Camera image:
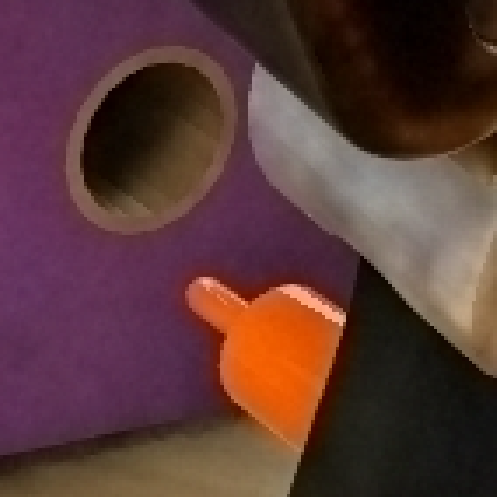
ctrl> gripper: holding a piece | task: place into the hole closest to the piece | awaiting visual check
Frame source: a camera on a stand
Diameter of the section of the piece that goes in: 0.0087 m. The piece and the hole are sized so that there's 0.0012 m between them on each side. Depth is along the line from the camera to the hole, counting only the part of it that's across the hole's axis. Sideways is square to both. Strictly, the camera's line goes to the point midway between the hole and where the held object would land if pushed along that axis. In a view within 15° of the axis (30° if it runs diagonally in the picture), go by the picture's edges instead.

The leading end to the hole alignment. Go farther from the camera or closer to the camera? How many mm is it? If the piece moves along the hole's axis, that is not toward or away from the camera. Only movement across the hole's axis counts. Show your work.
Leading end at (194, 287), hole at (153, 140)
Gap along the axis ≈ 5.1 mm
Pushed straight in, it lands at (152, 257)
Its miss has a component of 66.3 px farther from the camera
Scale that way ≈ 11.06 px/mm
Offset = 66.3 / 11.06 = 6.0 mm
Final answer: 6.0 mm closer

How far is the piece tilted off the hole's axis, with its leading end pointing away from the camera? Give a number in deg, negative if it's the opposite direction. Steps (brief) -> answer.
If it were straight, the piece would be seen about 44° from end-on
It's seen about 43° from end-on
Its back end leans 44 - 43 = 1° closer to the camera, so its leading end points farther from the camera
Final answer: 1

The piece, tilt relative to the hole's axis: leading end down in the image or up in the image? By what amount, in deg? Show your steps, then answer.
Leading end at (194, 287)
10 mm back along its center line: (283, 350)
If it were straight, that would be at (283, 352)
The difference has a component of 1.9 px up in the image
At about 15.89 px/mm, that's 1.9 / 15.89 = 0.1 mm
Its back end leans asin(0.1 / 10) = 1° that way, so its leading end points down in the image
Final answer: 1° down
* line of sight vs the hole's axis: 41°
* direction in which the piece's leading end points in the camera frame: [-0.60, -0.33, 0.73]
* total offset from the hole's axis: 8.8 mm
